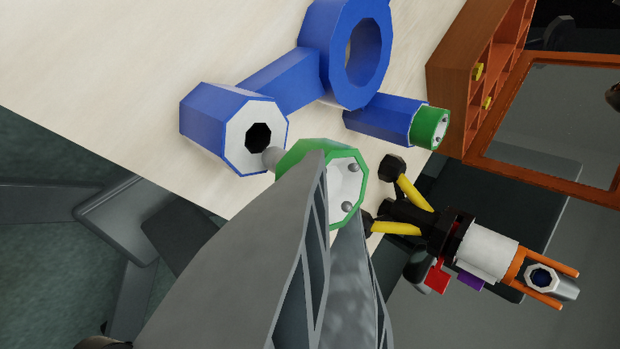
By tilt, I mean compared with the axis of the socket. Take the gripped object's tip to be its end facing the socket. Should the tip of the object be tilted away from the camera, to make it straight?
No

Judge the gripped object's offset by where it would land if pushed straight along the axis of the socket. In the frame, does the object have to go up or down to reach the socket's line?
It has to go up in the frame.

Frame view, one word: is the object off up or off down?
down

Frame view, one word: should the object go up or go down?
up

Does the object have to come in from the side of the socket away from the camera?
Yes
